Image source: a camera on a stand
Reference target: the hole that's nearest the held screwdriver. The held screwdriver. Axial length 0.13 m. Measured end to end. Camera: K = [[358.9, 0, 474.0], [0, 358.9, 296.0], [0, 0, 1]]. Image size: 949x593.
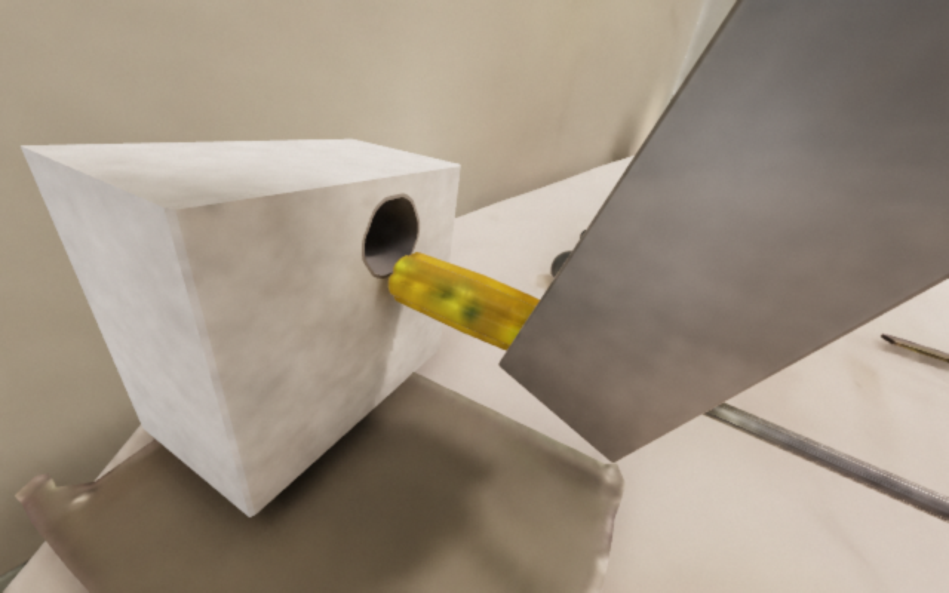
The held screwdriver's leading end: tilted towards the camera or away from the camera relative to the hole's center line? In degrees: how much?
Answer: Away, 8°
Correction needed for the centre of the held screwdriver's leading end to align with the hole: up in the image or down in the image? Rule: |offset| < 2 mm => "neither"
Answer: Up
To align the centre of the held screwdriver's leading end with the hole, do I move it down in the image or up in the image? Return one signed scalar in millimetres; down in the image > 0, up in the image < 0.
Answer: -7.1
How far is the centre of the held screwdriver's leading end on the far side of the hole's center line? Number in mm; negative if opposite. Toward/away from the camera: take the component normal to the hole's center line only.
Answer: 5.0
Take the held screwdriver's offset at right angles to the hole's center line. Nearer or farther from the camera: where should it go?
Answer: nearer
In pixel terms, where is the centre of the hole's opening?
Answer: (393, 238)
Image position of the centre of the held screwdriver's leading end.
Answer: (403, 276)
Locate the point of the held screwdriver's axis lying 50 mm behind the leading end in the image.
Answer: (623, 370)
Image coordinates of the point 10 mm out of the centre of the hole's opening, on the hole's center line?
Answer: (431, 252)
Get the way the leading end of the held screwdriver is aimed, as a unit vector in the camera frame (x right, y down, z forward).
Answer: [-0.82, -0.34, 0.47]
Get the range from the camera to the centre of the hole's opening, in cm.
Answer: 8.2 cm
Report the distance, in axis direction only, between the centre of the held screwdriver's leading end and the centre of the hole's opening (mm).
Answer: 2.5 mm
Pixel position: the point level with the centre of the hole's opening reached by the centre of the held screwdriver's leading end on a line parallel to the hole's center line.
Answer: (394, 272)
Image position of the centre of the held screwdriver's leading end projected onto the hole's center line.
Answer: (402, 242)
